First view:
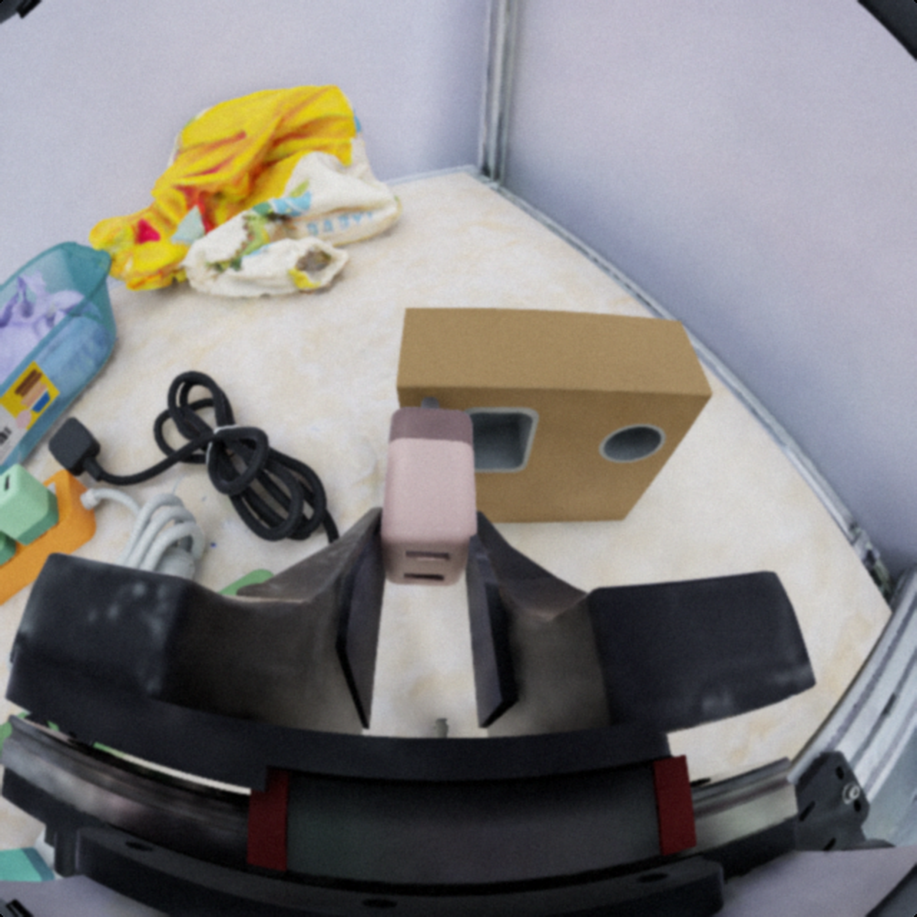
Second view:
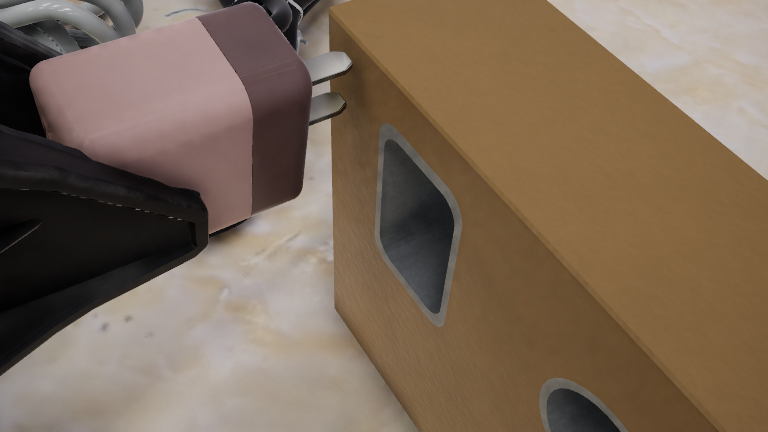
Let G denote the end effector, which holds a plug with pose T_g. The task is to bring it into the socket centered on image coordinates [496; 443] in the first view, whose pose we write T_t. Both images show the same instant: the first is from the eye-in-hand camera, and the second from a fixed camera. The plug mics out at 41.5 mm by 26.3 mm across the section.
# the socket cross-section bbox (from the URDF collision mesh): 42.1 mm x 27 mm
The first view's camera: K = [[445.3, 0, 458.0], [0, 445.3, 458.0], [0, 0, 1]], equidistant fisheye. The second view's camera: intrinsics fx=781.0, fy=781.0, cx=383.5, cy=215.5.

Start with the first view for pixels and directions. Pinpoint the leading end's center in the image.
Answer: (429, 409)

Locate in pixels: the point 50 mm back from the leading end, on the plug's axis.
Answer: (426, 531)

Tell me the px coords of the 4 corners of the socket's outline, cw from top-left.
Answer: (465, 412), (534, 413), (521, 468), (463, 468)

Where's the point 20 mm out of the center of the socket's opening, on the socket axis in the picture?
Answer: (498, 484)

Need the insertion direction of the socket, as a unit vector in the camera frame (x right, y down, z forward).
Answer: [0.00, -0.85, 0.53]

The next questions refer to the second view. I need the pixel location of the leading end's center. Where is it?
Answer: (345, 80)

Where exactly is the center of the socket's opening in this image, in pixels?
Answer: (412, 230)

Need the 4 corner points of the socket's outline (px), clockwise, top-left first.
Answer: (385, 128), (457, 211), (437, 322), (378, 245)

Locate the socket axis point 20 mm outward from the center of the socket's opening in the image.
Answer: (337, 266)

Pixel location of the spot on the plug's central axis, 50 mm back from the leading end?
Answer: (127, 157)

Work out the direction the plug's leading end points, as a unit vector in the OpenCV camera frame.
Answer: [0.83, -0.37, 0.41]

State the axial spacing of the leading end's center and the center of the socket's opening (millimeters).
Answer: 1.9 mm

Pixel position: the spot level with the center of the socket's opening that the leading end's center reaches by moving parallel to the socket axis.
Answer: (353, 77)

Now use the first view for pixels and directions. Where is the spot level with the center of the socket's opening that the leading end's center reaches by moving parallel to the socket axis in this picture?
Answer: (429, 405)

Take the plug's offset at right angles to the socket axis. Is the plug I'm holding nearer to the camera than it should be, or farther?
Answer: It's nearer than it should be.

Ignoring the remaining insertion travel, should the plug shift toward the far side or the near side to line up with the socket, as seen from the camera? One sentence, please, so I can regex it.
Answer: It should shift toward the far side.

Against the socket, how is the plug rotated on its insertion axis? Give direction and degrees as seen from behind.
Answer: Clockwise 7.0°

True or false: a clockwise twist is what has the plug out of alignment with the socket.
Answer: True

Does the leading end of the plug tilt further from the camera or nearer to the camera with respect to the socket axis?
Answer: further

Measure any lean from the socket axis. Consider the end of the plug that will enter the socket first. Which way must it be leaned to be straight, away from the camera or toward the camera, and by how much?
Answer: Toward the camera, 2.7°

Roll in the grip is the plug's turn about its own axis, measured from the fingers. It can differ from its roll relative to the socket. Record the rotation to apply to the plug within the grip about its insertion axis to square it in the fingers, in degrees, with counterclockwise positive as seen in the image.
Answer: +5.3°

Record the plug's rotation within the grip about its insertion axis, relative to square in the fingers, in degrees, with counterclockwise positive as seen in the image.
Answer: -5.3°

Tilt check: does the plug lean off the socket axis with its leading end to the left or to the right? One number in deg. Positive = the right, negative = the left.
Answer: -1.1

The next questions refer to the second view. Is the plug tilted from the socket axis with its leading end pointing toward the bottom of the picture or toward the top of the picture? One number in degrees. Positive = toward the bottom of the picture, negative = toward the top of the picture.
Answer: 0.9
